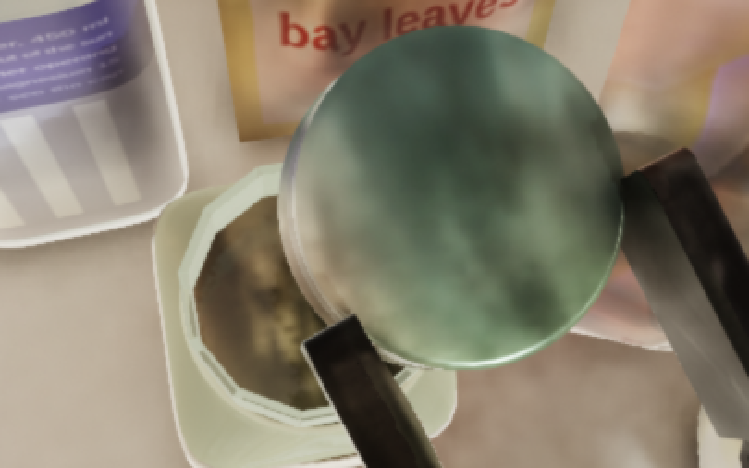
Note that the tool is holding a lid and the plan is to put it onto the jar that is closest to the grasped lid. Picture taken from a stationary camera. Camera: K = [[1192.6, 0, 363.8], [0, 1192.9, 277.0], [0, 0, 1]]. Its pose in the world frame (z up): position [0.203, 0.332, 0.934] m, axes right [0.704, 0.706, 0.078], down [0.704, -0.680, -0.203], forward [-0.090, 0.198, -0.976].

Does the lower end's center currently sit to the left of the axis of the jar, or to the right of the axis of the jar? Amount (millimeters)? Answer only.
Right, 16.5 mm
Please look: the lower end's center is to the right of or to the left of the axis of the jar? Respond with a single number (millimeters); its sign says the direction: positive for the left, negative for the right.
-16.5
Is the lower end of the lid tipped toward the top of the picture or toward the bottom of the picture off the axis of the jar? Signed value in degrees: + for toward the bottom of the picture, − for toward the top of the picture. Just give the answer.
-11
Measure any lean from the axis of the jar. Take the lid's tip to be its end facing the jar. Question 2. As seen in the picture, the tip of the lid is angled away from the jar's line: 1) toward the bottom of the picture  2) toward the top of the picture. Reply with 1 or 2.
2
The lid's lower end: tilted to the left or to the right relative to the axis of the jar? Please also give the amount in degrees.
Left, 6 deg
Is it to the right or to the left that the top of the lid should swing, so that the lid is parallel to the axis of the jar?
Left
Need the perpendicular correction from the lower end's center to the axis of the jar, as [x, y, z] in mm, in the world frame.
[-5.1, -18.2, 0.0]
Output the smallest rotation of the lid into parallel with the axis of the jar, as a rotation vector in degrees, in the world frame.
[-3, -12, 0]
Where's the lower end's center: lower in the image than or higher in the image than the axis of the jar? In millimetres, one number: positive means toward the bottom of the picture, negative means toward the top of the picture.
-9.3
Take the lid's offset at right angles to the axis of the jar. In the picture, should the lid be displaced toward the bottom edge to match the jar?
Yes
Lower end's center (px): (435, 207)
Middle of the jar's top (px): (313, 285)
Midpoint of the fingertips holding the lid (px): (479, 243)
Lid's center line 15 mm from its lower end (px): (462, 199)
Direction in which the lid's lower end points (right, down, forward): [-0.18, 0.02, 0.98]
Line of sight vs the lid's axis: 14 deg
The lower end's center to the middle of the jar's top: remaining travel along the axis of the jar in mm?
Hard to tell from nearly end-on: probably 0 to 18 mm. A side view would settle it.
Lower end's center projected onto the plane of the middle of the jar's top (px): (425, 225)
